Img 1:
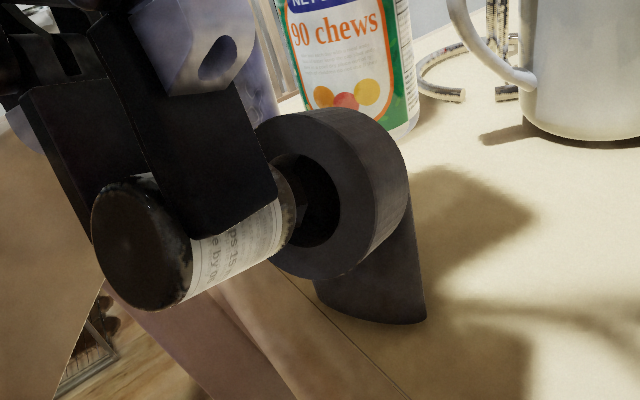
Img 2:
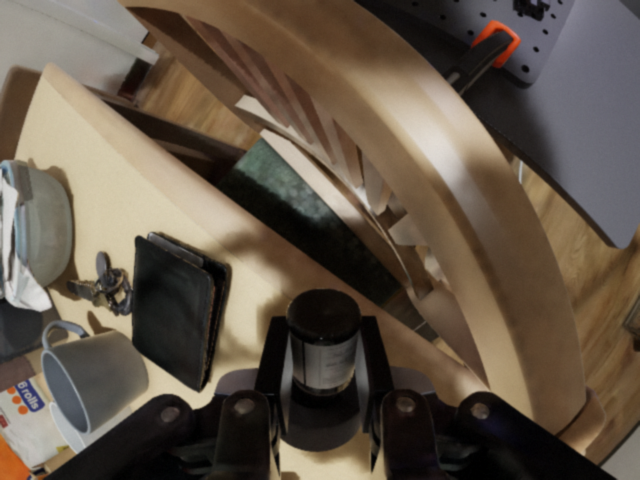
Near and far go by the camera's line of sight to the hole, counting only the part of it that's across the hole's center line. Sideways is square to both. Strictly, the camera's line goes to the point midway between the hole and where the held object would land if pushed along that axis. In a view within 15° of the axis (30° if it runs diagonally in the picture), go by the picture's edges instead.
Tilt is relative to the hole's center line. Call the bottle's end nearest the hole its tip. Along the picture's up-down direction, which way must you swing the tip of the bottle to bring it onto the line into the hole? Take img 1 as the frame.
Upward
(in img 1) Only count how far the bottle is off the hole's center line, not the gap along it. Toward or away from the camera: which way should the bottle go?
Toward the camera
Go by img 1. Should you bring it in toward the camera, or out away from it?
In toward the camera
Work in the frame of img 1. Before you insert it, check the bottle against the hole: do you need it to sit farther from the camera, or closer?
Closer
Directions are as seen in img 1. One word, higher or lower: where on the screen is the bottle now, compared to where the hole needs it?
higher
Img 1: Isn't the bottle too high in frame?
Yes
